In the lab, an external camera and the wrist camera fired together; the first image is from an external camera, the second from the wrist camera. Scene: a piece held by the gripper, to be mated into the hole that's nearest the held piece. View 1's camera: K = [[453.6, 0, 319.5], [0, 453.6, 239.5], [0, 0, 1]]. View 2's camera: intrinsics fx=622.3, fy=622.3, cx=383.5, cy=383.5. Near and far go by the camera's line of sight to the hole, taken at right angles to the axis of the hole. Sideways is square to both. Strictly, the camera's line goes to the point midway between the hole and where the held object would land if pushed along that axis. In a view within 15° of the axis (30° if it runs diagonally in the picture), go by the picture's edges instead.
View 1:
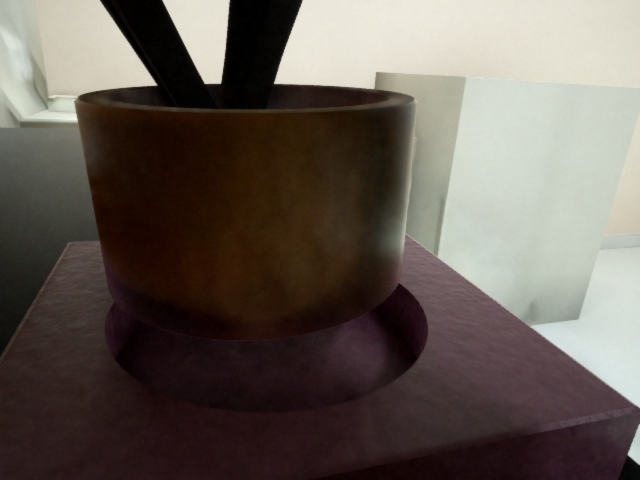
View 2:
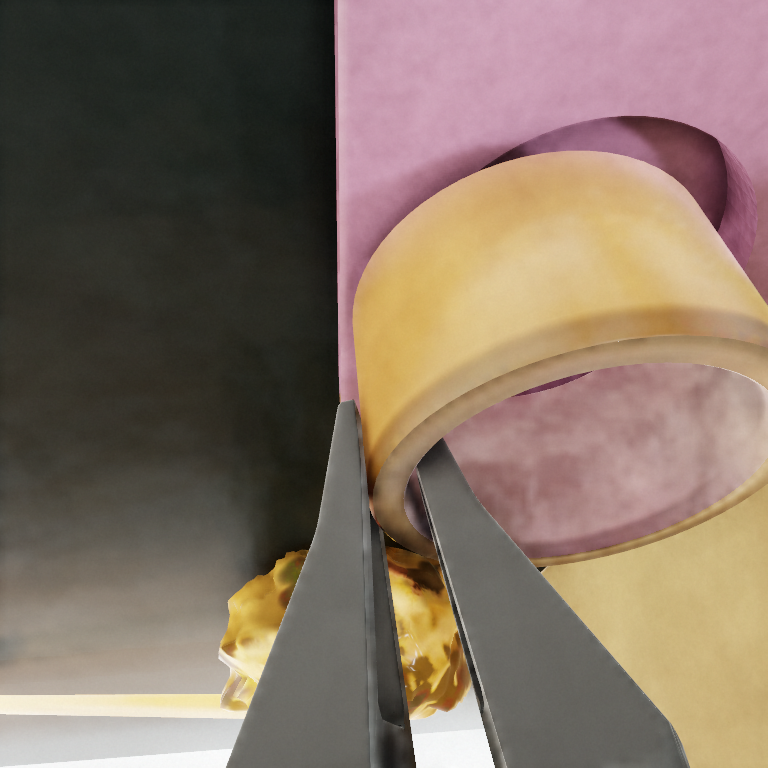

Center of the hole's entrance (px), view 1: (272, 304)
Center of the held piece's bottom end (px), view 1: (260, 260)
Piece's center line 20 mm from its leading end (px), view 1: (257, 196)
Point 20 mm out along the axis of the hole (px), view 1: (274, 236)
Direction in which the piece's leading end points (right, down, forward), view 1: [-0.02, 0.92, 0.38]
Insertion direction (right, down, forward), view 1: [-0.06, 0.94, 0.35]
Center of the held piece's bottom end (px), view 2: (525, 308)
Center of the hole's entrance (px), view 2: (575, 284)
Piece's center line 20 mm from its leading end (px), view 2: (547, 372)
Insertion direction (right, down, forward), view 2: [-0.08, -0.74, 0.66]
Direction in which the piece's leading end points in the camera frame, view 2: [-0.09, -0.78, 0.62]
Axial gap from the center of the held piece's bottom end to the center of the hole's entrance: 7.3 mm
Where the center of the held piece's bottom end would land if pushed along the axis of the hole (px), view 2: (519, 289)
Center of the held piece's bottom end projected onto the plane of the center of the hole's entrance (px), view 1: (260, 282)

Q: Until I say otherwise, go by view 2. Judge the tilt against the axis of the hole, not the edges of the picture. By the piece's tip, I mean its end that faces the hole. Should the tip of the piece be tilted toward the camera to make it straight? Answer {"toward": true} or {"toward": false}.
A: {"toward": false}
